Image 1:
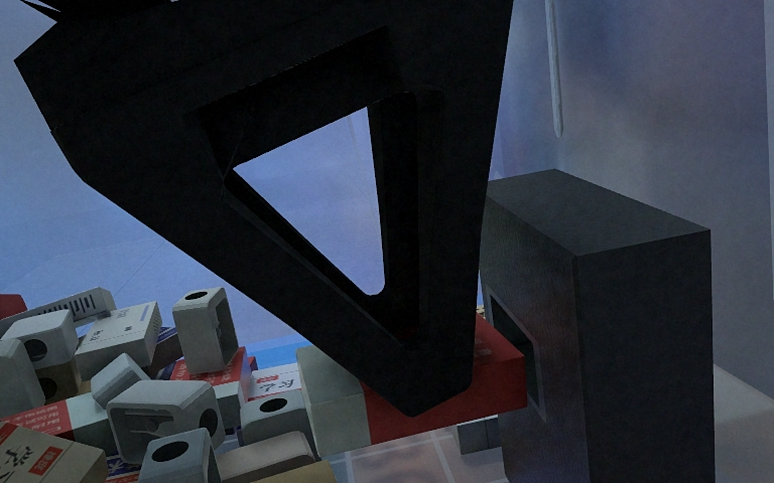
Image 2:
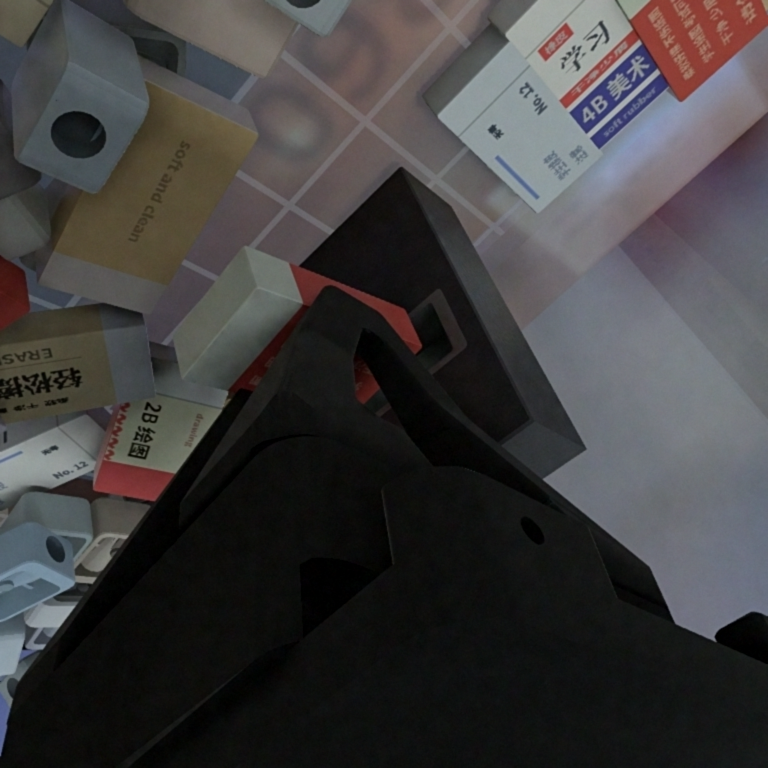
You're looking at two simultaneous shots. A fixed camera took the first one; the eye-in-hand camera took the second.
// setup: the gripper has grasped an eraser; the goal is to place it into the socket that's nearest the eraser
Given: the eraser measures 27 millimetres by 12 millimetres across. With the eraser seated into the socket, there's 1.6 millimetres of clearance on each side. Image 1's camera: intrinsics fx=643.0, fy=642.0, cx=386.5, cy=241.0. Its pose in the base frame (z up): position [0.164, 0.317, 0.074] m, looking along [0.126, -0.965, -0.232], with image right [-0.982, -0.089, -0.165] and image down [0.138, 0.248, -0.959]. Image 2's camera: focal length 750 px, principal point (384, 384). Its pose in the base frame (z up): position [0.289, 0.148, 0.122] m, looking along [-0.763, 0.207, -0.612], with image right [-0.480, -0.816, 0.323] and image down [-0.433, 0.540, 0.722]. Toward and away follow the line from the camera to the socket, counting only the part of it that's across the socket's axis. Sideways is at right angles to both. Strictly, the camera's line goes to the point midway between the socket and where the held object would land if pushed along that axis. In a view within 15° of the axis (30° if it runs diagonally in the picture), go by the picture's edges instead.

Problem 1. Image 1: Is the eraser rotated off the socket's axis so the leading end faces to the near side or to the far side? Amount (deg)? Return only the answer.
6.6° to the far side
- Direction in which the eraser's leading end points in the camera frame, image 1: [0.96, -0.17, 0.20]
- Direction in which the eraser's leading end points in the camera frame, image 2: [0.71, 0.21, 0.68]
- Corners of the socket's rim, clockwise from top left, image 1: (489, 293), (533, 343), (539, 409), (496, 348)
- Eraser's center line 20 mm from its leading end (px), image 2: (309, 344)
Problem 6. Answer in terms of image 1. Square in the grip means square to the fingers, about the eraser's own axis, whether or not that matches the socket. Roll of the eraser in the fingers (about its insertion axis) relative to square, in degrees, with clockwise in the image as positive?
1.6°
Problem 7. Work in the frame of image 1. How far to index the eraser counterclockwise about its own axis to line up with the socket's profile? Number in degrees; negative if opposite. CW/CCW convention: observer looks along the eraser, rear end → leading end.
0.0
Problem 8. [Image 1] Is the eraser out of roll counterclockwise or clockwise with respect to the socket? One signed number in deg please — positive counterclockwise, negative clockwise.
0.0
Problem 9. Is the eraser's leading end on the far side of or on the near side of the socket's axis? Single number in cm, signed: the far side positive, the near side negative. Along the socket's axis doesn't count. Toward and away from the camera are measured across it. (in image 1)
-0.2
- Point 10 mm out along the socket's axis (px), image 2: (365, 350)
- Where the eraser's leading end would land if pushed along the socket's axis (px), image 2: (386, 370)
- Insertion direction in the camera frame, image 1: [0.98, -0.19, 0.09]
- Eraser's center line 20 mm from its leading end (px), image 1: (415, 374)
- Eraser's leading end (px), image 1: (500, 354)
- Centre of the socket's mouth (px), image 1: (512, 346)
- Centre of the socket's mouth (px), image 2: (394, 364)
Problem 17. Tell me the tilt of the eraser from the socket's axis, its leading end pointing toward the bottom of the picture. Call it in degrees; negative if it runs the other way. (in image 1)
-0.7
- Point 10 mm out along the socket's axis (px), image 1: (470, 355)
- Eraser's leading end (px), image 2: (376, 365)
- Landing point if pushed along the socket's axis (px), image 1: (516, 351)
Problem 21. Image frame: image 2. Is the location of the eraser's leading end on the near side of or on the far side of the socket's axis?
Far side
